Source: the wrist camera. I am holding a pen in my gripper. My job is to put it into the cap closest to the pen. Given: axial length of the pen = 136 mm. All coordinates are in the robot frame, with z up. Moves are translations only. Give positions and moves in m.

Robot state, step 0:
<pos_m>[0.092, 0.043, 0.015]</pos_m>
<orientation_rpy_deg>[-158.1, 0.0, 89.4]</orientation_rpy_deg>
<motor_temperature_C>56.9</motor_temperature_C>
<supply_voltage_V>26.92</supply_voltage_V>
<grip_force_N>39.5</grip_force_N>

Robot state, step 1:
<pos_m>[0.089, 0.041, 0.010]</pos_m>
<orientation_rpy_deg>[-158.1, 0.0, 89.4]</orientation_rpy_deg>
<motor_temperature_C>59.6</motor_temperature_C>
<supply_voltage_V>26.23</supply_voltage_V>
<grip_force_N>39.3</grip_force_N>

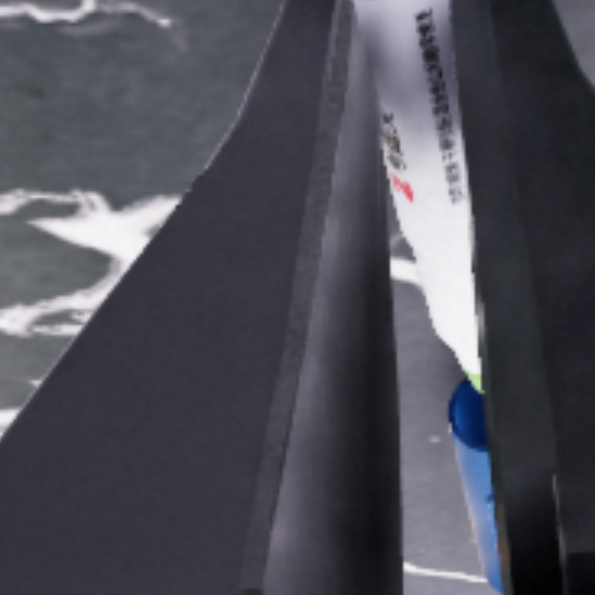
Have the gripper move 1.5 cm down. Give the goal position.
[0.089, 0.041, -0.005]
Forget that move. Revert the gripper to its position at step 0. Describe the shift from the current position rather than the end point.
[0.003, 0.002, 0.005]
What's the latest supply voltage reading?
26.23 V
